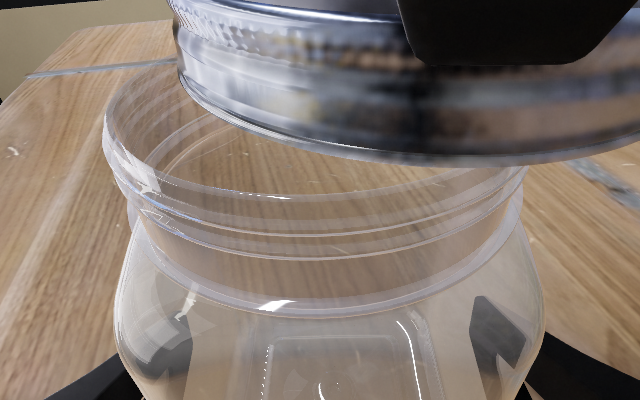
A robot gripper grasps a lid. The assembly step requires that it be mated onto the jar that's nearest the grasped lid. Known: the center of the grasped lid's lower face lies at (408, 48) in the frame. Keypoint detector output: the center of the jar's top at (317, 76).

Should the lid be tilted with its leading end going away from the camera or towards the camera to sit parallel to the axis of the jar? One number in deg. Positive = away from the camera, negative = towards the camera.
0
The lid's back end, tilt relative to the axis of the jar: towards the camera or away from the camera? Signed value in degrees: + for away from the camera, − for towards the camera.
0
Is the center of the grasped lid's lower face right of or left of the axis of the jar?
right
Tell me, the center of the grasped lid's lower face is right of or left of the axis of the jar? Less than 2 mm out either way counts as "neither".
right
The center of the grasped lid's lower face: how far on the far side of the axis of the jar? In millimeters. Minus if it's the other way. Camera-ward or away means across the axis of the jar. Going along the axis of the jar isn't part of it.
4.5
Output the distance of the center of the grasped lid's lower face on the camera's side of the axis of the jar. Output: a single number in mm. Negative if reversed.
-4.5
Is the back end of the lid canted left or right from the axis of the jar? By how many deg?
2° right
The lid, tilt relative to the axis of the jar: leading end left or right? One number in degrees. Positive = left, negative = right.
2
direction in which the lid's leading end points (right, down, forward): [0.02, 0.79, 0.61]
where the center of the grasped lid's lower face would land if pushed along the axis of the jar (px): (406, 66)
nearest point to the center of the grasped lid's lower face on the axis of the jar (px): (316, 57)
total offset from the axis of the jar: 18.0 mm
